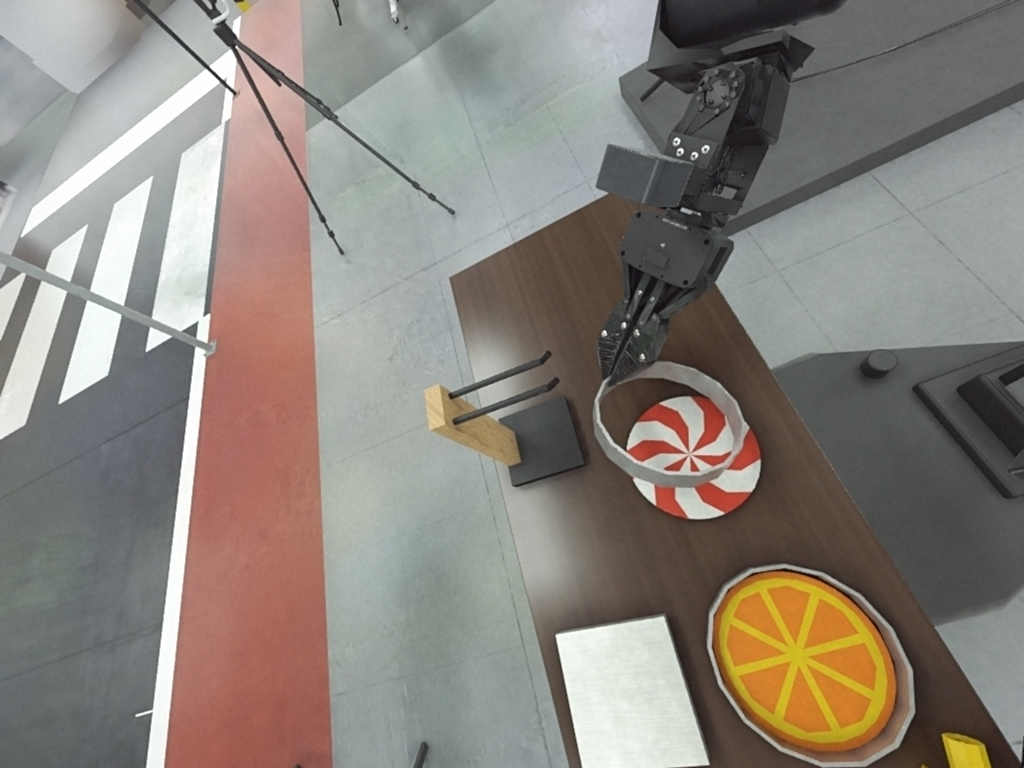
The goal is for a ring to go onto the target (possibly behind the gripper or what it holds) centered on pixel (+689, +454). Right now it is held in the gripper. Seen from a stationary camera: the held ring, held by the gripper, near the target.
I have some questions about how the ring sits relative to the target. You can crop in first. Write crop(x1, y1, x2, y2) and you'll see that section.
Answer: crop(510, 300, 860, 650)
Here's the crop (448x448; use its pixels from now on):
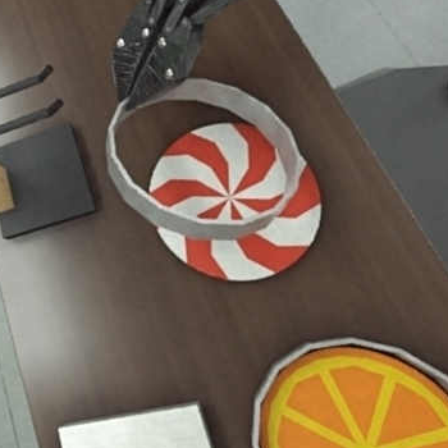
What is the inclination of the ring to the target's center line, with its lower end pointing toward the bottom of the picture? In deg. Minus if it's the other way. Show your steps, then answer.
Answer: Lower end at (195, 161)
20 mm back along its center line: (200, 146)
If it were straight, that would be at (193, 154)
The difference has a component of 8.5 px toward the top of the picture
At about 1.24 px/mm, that's 8.5 / 1.24 = 6.9 mm
Its back end leans asin(6.9 / 20) = 20° that way, so its lower end points toward the bottom of the picture
=> 20
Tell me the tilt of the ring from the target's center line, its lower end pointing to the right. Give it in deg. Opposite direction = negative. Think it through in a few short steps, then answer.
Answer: Lower end at (195, 161)
20 mm back along its center line: (200, 146)
If it were straight, that would be at (193, 154)
The difference has a component of 8.5 px to the right
At about 1.36 px/mm, that's 8.5 / 1.36 = 6.2 mm
Its back end leans asin(6.2 / 20) = 18° that way, so its lower end points to the left
=> -18
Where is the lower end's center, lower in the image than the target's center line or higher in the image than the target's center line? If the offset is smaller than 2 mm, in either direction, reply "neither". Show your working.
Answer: Lower end at (195, 161), target at (229, 197)
Gap along the axis ≈ 39.5 mm
Pushed straight on, it lands at (198, 172)
Its miss has a component of 27.8 px toward the top of the picture
Scale that way ≈ 1.16 px/mm
Offset = 27.8 / 1.16 = 24.0 mm
=> higher
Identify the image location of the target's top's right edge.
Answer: (319, 191)
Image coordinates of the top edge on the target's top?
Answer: (218, 123)
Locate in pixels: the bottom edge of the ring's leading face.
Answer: (217, 242)
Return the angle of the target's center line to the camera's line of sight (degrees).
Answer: 11
